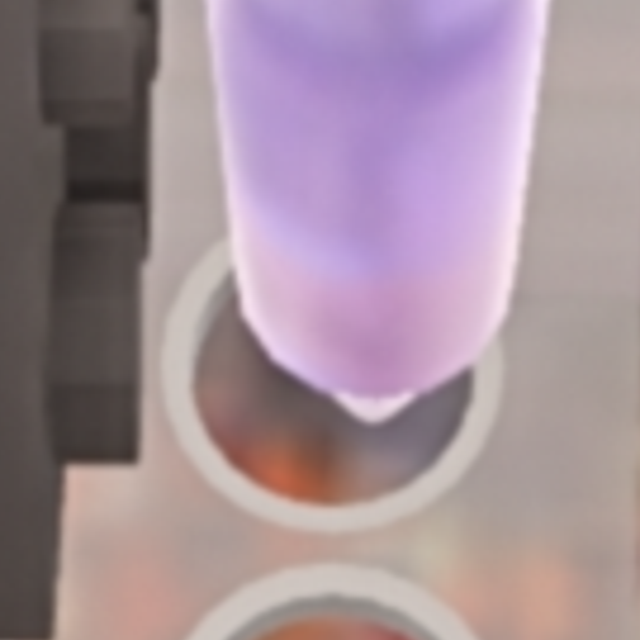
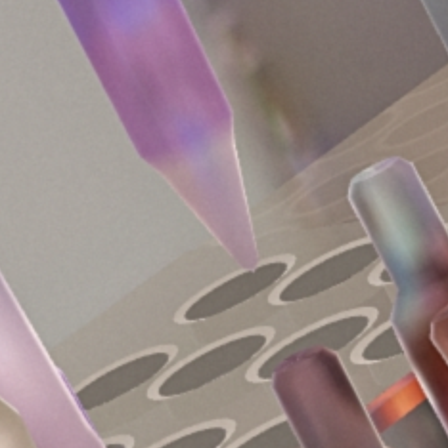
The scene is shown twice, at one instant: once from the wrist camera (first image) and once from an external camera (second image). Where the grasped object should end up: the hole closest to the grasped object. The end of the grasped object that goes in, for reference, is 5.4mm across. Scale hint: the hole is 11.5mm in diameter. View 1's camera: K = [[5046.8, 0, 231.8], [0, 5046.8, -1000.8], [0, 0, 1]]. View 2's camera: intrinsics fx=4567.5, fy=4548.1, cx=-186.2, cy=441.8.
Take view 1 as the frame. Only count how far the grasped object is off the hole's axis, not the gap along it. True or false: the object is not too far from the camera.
True
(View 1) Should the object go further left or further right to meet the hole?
left
